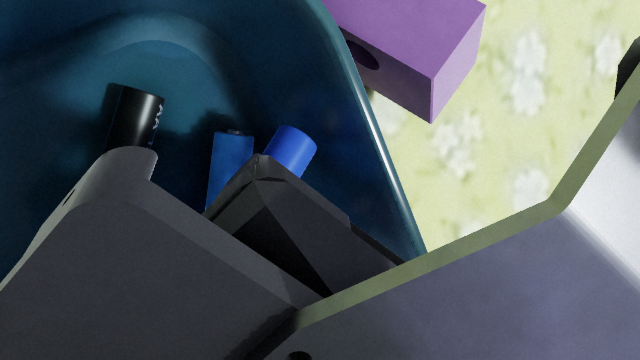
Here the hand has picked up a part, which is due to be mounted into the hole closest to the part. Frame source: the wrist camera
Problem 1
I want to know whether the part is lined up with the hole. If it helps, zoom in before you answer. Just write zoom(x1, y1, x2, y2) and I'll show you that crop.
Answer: zoom(230, 0, 430, 200)
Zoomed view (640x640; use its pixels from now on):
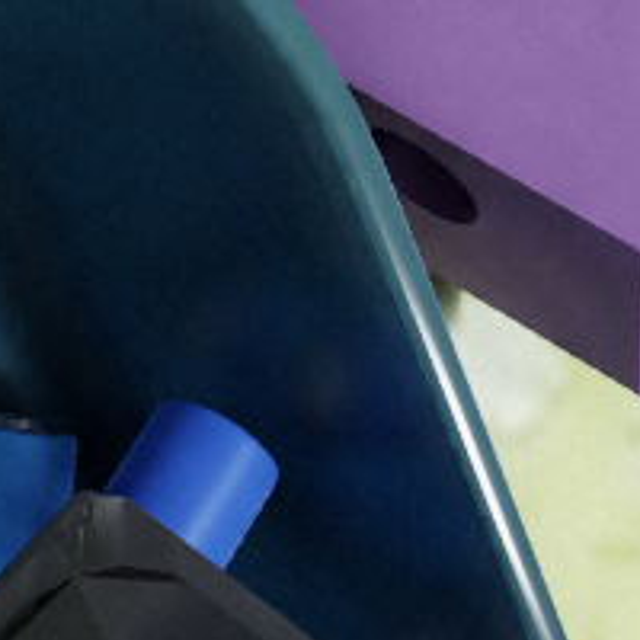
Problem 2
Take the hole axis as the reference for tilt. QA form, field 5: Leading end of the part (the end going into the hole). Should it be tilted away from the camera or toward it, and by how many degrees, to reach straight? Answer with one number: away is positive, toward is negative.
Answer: -11°
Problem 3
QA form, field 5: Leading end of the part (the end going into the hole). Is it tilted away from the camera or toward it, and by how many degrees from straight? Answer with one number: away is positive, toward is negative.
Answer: 11°
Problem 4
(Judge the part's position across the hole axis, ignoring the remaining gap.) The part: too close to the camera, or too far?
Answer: Too close
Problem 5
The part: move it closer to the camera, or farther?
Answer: Farther
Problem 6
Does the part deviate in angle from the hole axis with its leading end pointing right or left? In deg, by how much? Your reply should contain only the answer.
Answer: Left, 5°
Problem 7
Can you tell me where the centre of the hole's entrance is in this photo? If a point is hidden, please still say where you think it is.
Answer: [418, 176]
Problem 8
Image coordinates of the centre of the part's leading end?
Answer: [226, 428]
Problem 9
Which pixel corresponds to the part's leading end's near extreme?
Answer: [239, 409]
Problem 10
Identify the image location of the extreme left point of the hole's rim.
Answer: [359, 131]
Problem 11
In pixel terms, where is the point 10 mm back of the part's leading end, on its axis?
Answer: [175, 510]
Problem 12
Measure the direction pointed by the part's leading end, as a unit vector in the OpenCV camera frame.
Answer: [0.48, -0.82, 0.30]
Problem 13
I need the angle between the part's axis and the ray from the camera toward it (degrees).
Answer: 70°
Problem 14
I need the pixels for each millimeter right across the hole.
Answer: 9.8
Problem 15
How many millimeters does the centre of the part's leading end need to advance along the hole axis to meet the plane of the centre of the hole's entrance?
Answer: 33.0 mm
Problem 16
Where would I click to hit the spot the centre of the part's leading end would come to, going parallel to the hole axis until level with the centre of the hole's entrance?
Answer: [419, 169]
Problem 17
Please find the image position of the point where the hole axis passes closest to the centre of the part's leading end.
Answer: [227, 433]
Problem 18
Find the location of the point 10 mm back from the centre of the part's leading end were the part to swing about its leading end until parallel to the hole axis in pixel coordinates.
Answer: [166, 509]
